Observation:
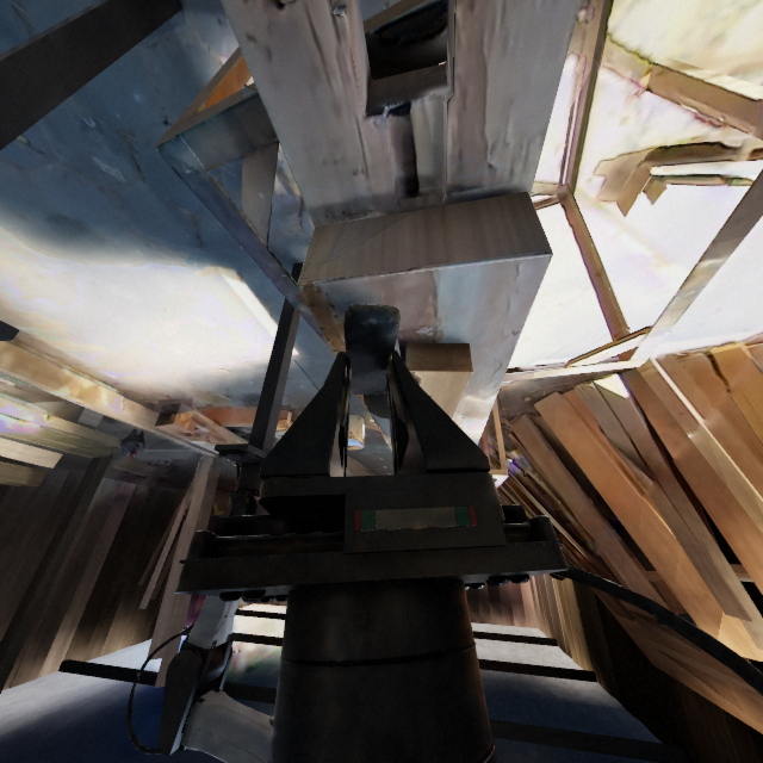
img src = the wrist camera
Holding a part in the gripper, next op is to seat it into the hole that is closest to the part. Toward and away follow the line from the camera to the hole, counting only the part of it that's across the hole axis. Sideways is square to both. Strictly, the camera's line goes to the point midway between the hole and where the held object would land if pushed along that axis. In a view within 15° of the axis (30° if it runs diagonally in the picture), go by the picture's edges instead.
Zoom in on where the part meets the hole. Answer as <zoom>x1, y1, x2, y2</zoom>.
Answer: <zoom>230, 260, 440, 470</zoom>
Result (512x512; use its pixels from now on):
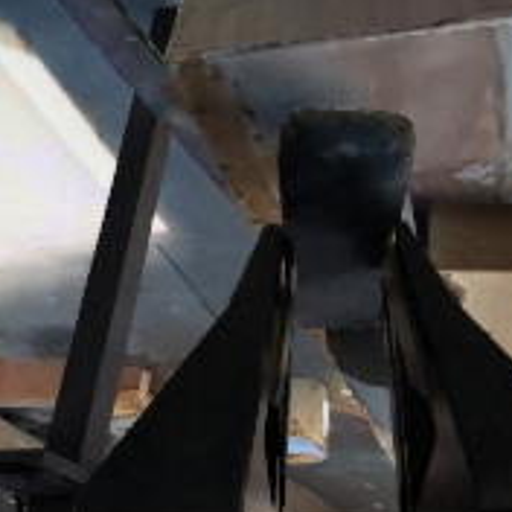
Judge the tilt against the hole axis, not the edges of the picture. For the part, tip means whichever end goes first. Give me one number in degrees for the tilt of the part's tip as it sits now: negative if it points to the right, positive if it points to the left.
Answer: +15°
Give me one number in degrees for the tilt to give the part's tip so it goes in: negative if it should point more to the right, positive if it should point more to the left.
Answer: -15°
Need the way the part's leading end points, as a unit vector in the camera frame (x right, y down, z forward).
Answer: [-0.07, 0.46, 0.89]
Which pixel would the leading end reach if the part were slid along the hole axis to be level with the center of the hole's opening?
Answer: [338, 333]
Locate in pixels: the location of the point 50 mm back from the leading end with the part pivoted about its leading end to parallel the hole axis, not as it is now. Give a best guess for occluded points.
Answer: [272, 225]
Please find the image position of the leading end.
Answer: [334, 327]
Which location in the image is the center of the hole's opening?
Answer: [392, 321]
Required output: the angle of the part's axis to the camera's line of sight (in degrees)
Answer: 25°
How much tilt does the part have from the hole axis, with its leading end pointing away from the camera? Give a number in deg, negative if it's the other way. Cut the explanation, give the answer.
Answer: +8
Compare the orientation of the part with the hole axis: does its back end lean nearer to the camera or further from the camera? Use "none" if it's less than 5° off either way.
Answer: Nearer
